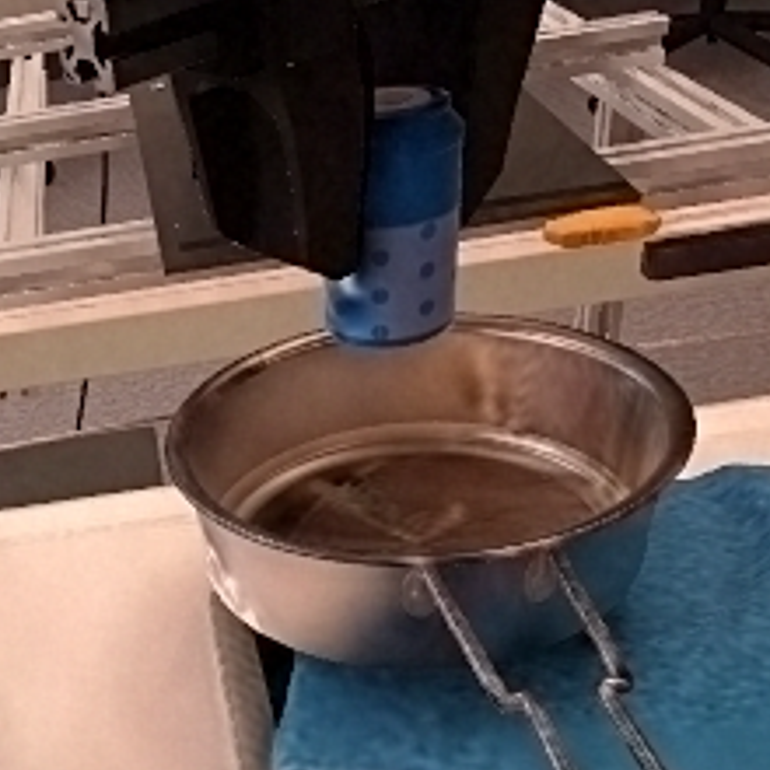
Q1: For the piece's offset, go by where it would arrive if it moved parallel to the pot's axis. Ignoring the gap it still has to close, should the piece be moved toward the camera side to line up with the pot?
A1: No
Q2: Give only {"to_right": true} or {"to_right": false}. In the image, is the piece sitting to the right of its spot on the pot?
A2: {"to_right": false}
